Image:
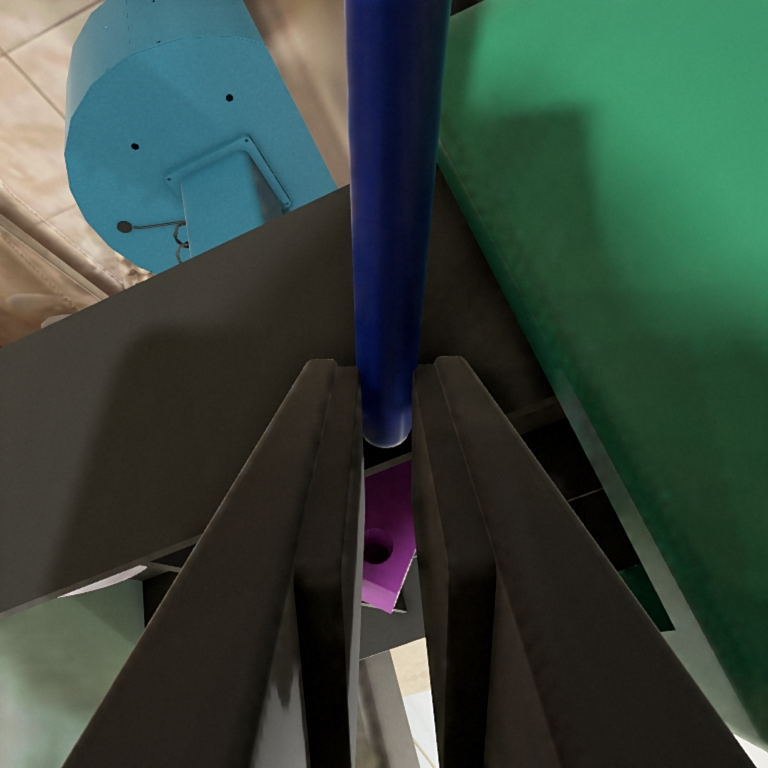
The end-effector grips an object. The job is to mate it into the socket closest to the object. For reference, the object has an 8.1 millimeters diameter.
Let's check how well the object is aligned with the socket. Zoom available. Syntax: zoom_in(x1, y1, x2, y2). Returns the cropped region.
zoom_in(170, 250, 550, 630)
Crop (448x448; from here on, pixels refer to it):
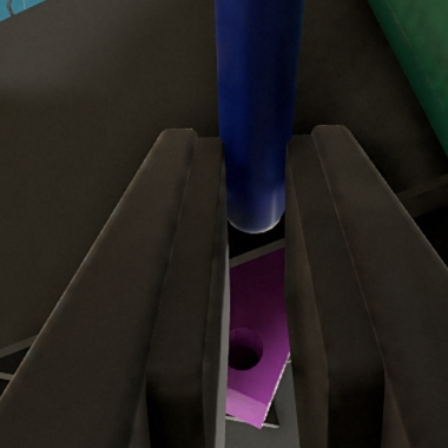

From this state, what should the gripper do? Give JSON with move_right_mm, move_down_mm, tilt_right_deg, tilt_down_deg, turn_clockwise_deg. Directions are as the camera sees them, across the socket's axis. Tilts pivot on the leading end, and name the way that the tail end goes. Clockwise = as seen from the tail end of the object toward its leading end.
{"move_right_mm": 0.5, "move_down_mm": -4.2, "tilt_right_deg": 1, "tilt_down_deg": 10, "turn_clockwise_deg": 0}
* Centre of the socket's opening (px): (242,348)
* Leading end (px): (253,214)
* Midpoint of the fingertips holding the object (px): (256,222)
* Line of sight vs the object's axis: 36°
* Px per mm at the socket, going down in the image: 4.1

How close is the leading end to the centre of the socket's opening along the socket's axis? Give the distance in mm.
Unclear when looking along the axis: about 70 to 87 mm. A look from the side would help.
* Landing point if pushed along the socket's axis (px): (239,365)
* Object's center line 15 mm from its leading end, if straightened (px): (258,154)
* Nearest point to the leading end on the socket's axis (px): (257,187)
